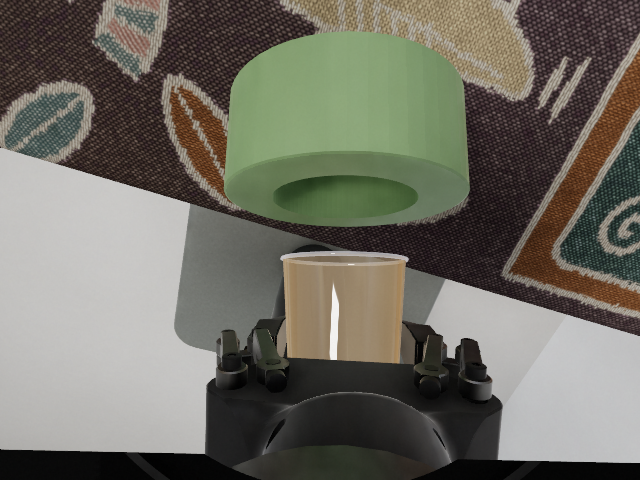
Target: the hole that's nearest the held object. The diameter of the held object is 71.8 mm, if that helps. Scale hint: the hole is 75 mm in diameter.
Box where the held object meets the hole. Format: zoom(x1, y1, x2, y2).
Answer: zoom(210, 110, 520, 420)
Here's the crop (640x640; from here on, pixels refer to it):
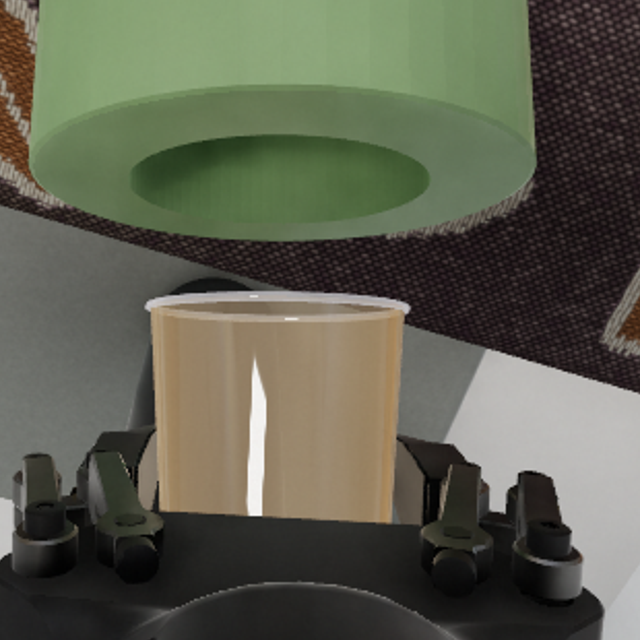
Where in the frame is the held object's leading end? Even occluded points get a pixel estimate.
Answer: (276,304)
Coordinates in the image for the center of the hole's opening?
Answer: (277,187)
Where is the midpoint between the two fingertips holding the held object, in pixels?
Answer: (272,436)
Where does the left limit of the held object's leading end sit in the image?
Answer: (147,303)
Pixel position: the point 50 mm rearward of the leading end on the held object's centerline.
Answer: (274,491)
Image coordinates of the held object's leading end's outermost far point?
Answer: (276,315)
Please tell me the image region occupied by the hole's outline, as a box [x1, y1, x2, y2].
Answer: [128, 134, 430, 223]
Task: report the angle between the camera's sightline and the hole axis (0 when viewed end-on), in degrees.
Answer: 73°
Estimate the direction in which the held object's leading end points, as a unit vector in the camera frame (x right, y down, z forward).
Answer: [0.02, -0.99, 0.14]
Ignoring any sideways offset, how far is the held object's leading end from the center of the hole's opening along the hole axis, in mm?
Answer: 26 mm
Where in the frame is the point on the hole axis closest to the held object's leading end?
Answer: (276,290)
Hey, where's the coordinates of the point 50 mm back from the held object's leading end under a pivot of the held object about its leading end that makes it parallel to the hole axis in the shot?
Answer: (274,492)
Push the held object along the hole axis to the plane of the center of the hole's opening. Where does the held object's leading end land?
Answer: (277,212)
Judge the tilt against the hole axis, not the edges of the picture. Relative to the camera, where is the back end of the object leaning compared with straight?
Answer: Away from the camera
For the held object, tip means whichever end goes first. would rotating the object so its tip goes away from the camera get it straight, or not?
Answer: yes
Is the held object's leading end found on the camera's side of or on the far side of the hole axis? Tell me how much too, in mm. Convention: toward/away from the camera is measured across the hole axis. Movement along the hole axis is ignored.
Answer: Far side, 24 mm
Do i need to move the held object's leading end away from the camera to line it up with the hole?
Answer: No
